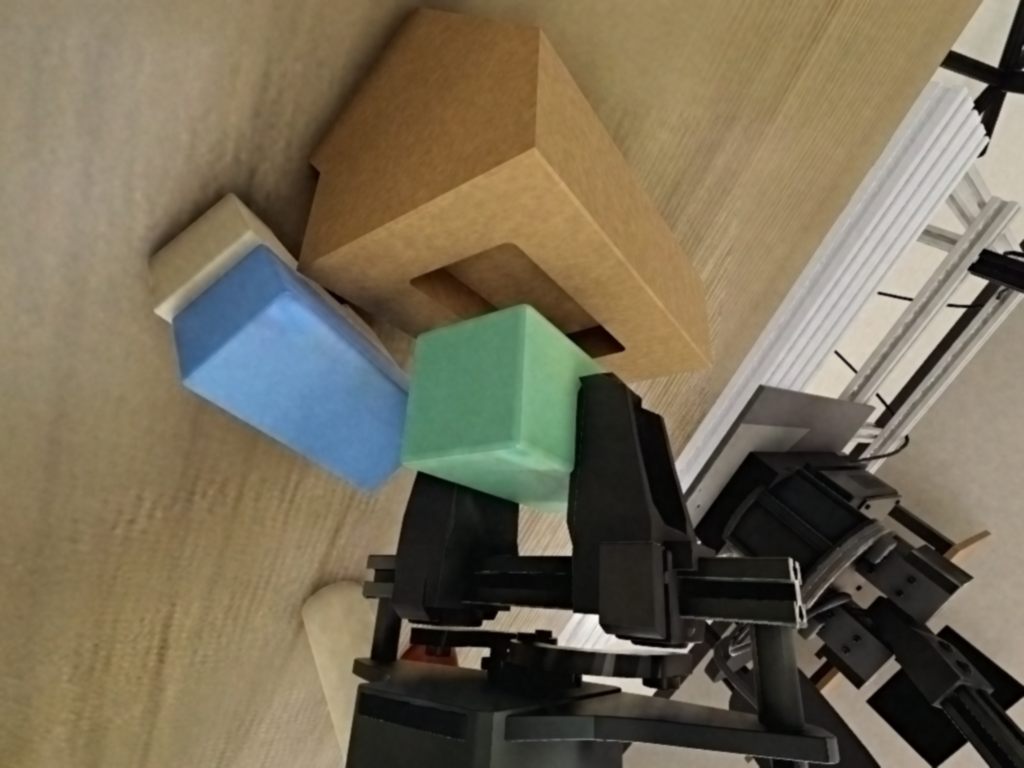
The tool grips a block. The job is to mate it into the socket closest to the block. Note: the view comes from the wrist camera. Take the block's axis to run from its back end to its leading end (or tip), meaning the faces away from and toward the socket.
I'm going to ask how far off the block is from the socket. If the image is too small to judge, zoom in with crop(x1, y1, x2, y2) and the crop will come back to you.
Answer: crop(310, 120, 720, 530)
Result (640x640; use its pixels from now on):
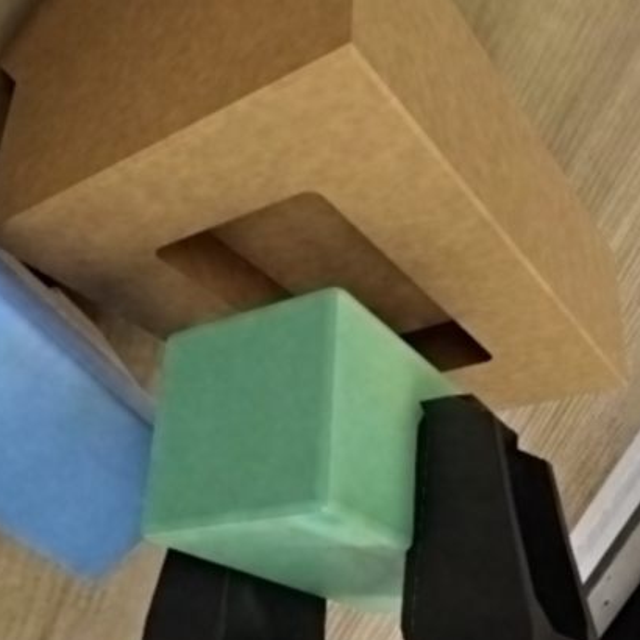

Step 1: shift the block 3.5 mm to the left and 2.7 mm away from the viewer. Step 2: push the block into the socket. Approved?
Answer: Yes. It's already straight, so go ahead.

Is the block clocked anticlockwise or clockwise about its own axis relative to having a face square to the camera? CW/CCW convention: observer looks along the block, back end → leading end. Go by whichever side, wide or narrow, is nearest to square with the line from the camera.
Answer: anticlockwise

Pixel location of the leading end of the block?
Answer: [359, 388]

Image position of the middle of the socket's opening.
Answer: [340, 310]

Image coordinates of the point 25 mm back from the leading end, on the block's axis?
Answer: [353, 543]

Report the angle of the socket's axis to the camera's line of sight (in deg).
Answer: 60°

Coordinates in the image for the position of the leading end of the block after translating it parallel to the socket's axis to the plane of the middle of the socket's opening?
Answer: [361, 303]

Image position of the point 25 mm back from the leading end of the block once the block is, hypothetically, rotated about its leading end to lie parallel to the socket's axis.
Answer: [354, 543]

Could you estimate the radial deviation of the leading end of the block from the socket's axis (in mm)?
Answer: 4.4 mm
